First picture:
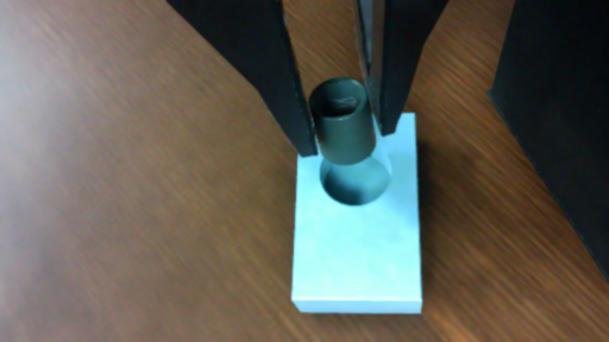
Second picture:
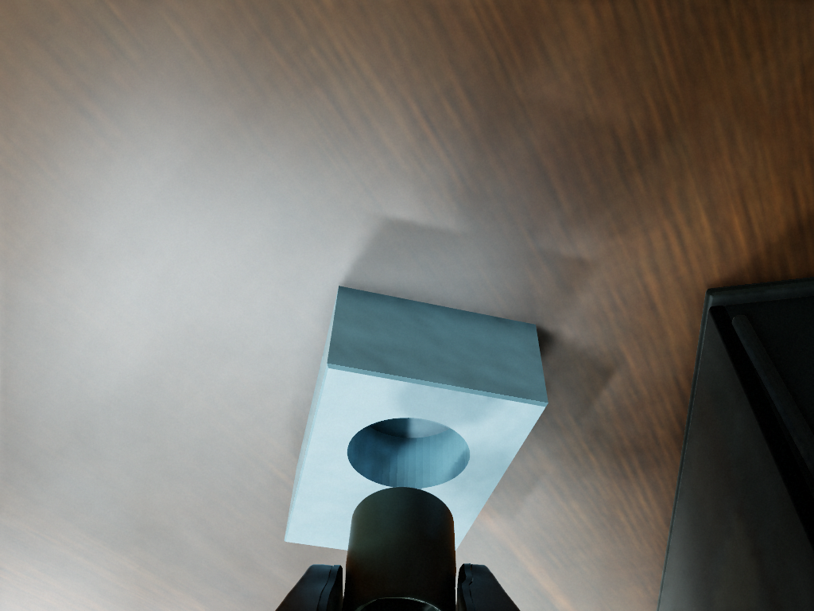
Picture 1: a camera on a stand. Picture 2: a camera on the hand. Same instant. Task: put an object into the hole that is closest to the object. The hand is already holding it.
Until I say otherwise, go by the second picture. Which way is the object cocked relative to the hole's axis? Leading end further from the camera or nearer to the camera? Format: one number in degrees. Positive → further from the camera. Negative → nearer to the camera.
15
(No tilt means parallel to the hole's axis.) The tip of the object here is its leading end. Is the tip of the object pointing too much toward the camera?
No
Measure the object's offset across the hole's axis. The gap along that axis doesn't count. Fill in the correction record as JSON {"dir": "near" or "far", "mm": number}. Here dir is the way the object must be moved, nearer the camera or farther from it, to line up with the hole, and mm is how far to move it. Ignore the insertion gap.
{"dir": "far", "mm": 2.4}
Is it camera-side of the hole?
Yes.
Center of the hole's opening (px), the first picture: (355, 171)
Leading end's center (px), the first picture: (347, 144)
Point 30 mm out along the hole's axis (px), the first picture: (347, 125)
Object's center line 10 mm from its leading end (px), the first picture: (342, 120)
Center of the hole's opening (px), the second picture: (408, 455)
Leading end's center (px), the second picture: (402, 522)
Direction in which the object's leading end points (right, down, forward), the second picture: [0.02, -0.47, 0.88]
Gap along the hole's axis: 14.1 mm
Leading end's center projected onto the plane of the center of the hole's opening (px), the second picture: (405, 447)
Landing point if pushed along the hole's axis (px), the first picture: (351, 164)
